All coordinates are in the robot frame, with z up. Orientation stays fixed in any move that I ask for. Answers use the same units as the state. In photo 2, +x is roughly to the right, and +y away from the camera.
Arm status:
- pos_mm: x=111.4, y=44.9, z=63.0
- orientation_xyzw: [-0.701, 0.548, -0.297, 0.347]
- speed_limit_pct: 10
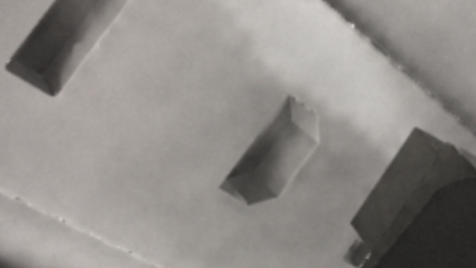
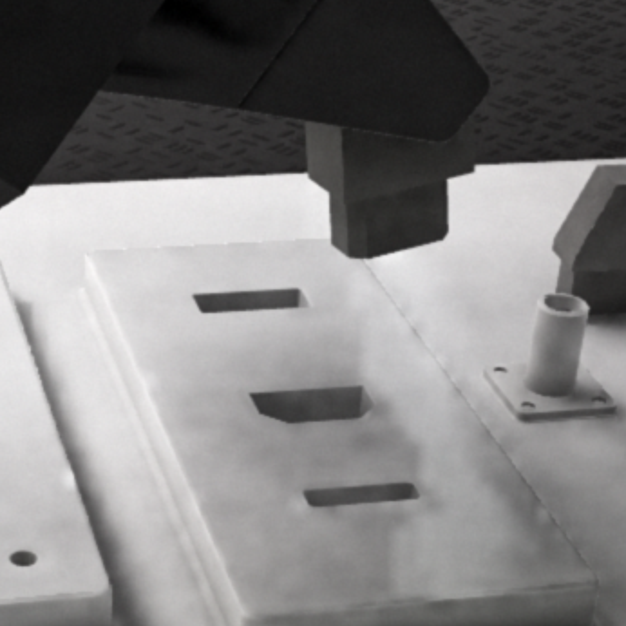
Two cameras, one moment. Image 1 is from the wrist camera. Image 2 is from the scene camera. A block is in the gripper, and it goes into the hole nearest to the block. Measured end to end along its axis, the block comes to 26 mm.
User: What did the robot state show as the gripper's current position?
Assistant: x=111.4, y=44.9, z=63.0
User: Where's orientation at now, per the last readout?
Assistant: [-0.701, 0.548, -0.297, 0.347]
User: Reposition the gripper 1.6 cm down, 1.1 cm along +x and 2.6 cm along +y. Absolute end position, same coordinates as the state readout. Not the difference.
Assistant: x=122.4, y=70.9, z=47.0
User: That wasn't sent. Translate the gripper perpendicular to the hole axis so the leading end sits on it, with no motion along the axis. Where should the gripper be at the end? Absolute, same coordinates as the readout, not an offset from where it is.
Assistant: x=102.3, y=44.7, z=63.0
